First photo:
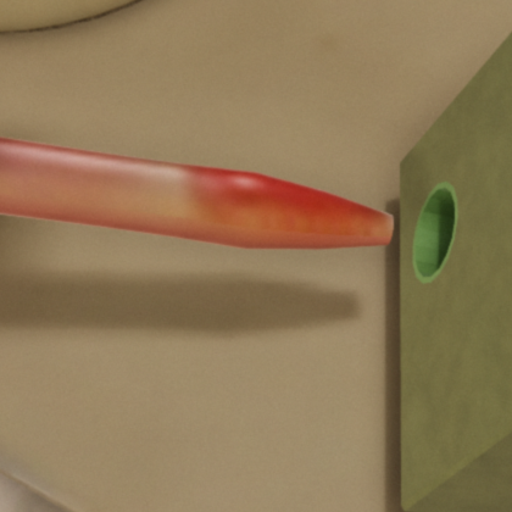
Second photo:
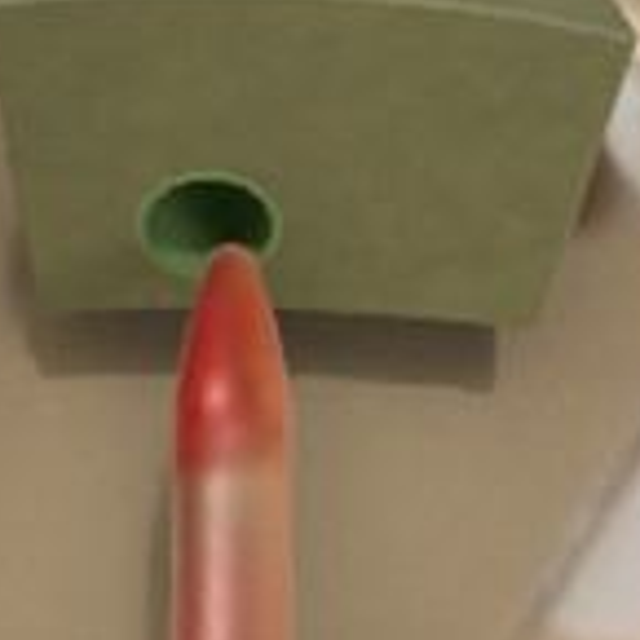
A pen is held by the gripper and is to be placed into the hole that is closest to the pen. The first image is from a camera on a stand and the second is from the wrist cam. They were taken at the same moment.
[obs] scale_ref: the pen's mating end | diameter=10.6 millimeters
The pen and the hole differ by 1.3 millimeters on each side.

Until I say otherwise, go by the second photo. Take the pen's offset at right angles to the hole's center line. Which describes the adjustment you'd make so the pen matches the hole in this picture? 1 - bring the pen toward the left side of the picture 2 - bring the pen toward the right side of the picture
1
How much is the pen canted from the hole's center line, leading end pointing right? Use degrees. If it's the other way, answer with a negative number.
0
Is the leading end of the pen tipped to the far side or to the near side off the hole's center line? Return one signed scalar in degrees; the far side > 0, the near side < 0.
-8
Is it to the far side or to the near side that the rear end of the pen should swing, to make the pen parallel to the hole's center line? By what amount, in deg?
8° to the near side
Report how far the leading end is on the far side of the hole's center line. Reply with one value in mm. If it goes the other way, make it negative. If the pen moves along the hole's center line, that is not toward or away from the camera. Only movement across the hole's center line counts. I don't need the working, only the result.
-1.8
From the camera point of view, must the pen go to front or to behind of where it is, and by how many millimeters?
To behind, 1.8 mm
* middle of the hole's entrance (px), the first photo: (434, 232)
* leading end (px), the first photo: (389, 230)
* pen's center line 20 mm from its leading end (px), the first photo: (248, 210)
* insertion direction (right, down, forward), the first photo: [0.88, 0.21, 0.42]
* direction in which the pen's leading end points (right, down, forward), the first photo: [0.94, 0.14, 0.31]
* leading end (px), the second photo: (232, 258)
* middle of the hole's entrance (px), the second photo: (208, 227)
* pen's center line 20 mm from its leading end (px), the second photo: (232, 413)
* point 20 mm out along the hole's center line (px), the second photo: (206, 347)
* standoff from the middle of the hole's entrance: 8.0 mm
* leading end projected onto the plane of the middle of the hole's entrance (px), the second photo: (231, 215)
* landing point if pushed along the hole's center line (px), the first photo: (440, 241)
